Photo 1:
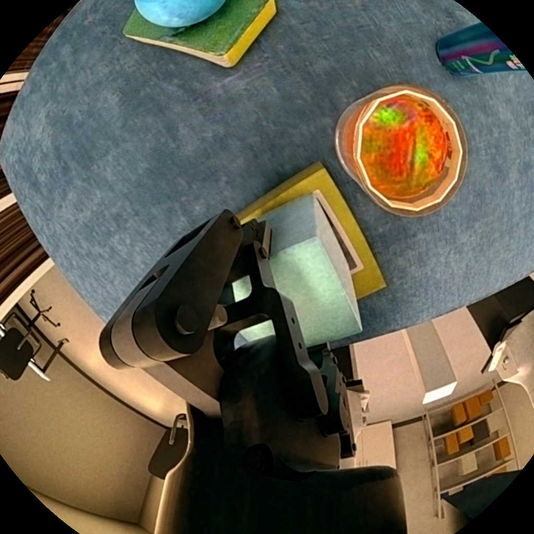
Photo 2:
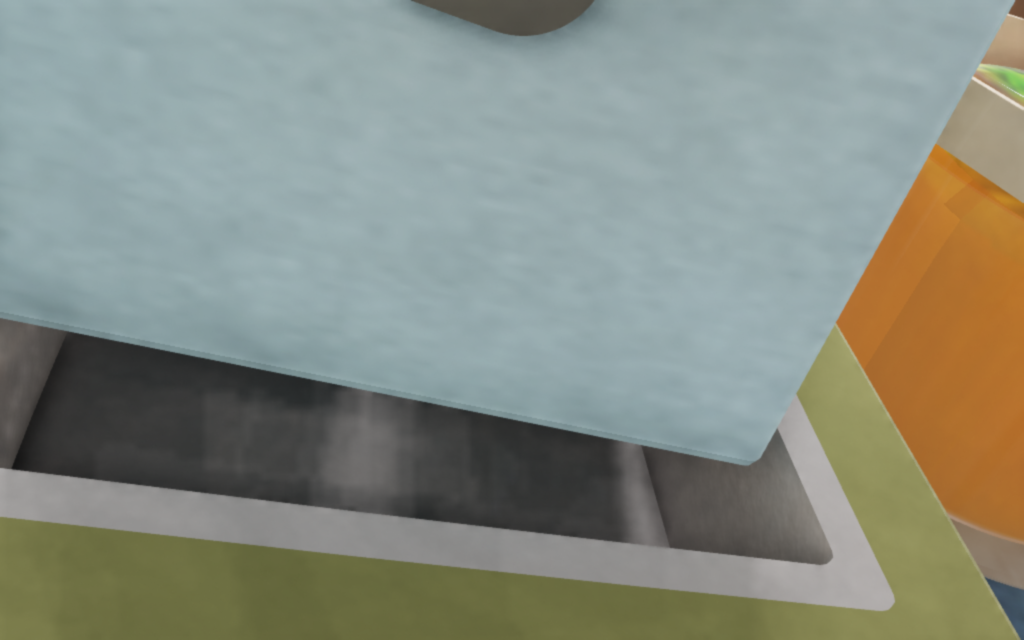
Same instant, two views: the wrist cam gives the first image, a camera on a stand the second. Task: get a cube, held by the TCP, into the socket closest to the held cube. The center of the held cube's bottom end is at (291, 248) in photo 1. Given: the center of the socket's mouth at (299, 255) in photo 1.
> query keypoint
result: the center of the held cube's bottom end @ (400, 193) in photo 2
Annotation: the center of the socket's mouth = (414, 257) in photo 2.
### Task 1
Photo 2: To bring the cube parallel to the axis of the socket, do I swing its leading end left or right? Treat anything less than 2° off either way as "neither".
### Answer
neither
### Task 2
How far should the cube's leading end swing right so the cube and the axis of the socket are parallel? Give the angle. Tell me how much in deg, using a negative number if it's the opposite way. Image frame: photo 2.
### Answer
-1
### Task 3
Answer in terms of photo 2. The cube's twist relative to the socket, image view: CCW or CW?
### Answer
CW
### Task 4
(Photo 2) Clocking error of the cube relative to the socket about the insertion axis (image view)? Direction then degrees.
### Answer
CW 5 deg
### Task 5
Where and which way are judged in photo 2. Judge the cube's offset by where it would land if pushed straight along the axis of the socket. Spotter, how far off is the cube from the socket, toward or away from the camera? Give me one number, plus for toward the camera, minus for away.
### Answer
-9.9 mm
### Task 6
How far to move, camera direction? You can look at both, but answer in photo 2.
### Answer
9.9 mm toward the camera.
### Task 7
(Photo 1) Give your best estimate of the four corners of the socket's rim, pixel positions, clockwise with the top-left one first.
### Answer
(237, 243), (315, 195), (357, 266), (286, 300)
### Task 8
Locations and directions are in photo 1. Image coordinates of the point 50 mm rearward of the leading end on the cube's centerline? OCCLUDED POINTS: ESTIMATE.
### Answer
(287, 289)
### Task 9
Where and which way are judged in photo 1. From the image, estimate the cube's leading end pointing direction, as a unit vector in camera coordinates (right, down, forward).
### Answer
[0.13, -0.58, 0.81]
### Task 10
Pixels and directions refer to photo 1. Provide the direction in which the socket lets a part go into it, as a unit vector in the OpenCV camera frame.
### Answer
[0.12, -0.57, 0.81]
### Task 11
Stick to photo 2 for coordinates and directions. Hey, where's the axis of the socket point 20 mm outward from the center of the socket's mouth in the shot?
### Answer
(459, 87)
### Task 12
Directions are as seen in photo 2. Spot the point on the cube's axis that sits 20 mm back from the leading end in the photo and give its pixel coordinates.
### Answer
(438, 26)
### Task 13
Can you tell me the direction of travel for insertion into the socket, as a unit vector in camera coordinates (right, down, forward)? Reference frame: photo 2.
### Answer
[-0.27, 0.78, 0.56]
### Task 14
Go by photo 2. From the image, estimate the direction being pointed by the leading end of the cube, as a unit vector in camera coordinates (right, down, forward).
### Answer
[-0.26, 0.78, 0.57]
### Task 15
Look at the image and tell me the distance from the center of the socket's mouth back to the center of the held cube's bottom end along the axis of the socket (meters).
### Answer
0.0016 m
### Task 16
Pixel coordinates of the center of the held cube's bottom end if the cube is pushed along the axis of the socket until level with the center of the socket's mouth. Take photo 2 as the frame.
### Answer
(397, 205)
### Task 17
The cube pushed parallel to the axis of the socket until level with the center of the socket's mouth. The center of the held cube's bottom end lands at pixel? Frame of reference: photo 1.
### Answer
(291, 247)
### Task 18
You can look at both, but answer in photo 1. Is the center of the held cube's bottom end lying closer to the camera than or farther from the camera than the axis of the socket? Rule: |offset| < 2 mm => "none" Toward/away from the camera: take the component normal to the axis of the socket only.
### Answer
Closer
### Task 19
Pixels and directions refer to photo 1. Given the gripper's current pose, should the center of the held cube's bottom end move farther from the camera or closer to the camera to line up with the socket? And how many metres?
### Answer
Farther, 0.0075 m
